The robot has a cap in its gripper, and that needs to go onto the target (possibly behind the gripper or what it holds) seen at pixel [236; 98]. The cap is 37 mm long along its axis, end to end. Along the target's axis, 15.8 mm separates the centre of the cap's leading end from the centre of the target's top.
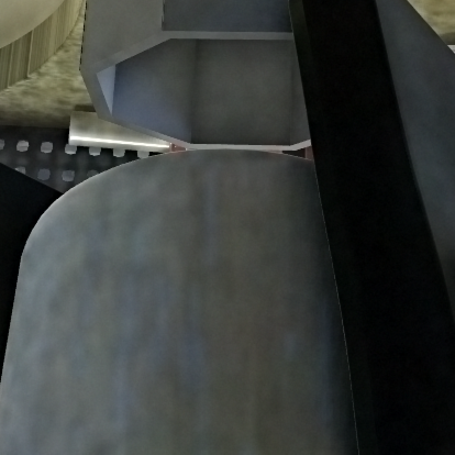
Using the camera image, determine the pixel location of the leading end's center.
(226, 264)
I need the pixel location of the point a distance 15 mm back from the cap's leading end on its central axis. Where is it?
(220, 428)
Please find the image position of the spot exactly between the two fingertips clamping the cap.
(185, 117)
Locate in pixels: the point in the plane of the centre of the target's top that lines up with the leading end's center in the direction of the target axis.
(231, 98)
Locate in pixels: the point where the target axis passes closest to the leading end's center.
(231, 264)
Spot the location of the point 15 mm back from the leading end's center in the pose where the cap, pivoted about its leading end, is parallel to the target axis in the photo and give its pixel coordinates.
(220, 447)
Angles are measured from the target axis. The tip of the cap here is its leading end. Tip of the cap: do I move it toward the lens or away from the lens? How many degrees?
Toward the lens, 20.6°
